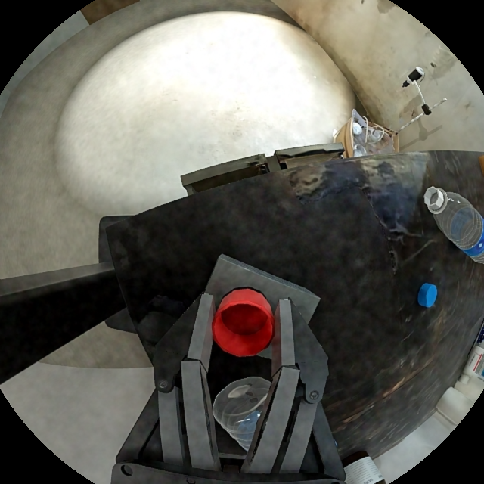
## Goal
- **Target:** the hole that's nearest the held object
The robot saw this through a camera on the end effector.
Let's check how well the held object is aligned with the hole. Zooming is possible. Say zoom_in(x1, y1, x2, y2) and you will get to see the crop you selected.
zoom_in(210, 270, 310, 370)
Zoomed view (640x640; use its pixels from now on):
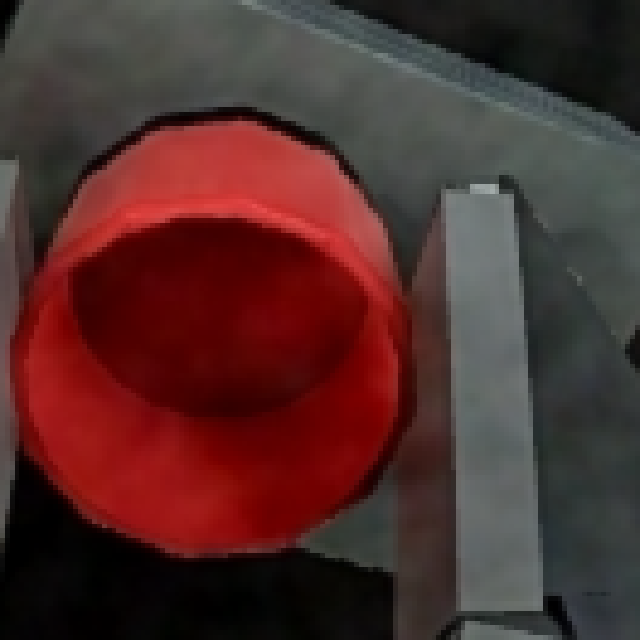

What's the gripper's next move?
Tilt the held object's rear end 4 degrees right, pivoting on its leading end. Then push it straight in.

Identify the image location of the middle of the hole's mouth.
[220, 267]

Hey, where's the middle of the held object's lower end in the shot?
[221, 278]

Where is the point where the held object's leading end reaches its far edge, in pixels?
[240, 425]

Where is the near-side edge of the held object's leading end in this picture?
[201, 117]

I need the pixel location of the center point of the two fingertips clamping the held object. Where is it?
[223, 255]

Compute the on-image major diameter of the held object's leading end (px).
336

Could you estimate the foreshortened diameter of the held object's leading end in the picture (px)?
303

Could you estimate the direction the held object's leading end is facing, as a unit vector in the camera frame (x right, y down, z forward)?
[0.04, 0.02, 1.00]

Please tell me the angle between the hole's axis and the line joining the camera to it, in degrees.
21

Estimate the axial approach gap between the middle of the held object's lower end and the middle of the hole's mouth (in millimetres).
3.1

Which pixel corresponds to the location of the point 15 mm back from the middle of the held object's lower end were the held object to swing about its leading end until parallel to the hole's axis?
[228, 333]

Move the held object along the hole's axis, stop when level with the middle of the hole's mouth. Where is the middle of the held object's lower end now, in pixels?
[220, 268]
